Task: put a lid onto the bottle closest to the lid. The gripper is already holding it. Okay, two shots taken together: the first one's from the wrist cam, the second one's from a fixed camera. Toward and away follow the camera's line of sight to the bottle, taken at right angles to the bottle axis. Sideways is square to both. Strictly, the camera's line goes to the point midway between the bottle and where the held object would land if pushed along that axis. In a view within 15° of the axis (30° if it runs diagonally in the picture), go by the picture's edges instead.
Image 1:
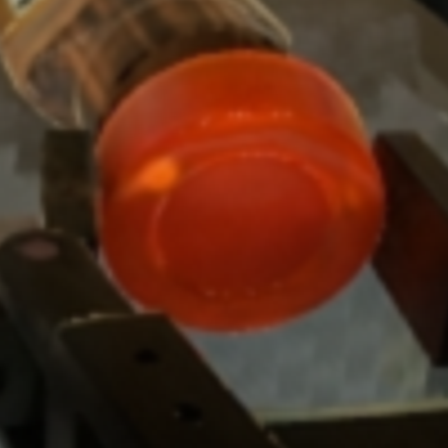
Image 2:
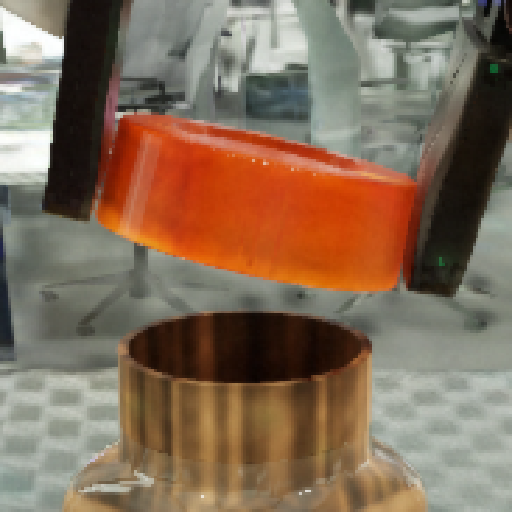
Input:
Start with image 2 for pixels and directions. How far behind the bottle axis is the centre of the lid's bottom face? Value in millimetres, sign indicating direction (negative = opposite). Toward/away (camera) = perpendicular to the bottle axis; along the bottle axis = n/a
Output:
0.5
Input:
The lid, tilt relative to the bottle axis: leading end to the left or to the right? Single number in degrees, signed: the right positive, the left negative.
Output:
-12.9
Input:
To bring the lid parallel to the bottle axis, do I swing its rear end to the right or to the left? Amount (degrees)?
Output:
12.9° left
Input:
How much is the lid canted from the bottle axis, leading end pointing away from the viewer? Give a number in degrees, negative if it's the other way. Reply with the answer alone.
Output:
-5.2
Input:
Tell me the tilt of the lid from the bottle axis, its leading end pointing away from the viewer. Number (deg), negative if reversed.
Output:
-5.2
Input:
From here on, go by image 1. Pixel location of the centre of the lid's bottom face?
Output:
[231, 170]
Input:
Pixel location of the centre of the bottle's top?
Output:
[201, 123]
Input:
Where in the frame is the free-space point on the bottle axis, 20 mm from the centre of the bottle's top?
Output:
[245, 186]
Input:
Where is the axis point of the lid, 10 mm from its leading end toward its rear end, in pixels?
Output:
[240, 209]
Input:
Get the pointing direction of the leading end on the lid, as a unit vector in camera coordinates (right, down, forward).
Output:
[0.00, -0.51, 0.86]
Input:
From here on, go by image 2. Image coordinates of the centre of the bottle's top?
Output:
[246, 344]
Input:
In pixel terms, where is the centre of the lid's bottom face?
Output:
[247, 249]
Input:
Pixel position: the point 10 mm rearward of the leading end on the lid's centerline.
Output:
[262, 182]
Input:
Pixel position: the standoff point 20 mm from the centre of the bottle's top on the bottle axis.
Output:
[246, 211]
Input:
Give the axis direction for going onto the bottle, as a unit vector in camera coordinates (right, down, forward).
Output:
[-0.01, 0.97, 0.25]
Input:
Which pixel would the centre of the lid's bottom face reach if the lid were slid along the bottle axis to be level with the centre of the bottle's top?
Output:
[247, 343]
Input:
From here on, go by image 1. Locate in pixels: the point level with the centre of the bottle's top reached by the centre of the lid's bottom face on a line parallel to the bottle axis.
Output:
[199, 126]
